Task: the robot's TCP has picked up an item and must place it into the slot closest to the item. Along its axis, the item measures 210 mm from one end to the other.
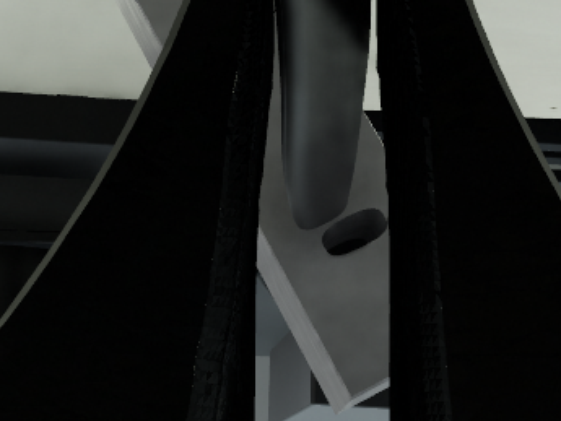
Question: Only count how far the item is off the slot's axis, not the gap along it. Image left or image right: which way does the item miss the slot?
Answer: Image left
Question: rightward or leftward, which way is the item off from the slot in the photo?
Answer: leftward
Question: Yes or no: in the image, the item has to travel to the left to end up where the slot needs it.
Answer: No
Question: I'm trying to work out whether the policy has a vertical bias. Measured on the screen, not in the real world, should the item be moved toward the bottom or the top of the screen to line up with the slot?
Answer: Bottom
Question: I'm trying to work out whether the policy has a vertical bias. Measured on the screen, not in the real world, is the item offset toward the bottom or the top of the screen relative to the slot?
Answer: Top
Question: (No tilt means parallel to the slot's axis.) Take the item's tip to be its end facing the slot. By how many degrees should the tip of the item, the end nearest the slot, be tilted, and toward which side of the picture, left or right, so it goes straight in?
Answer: 4° to the left
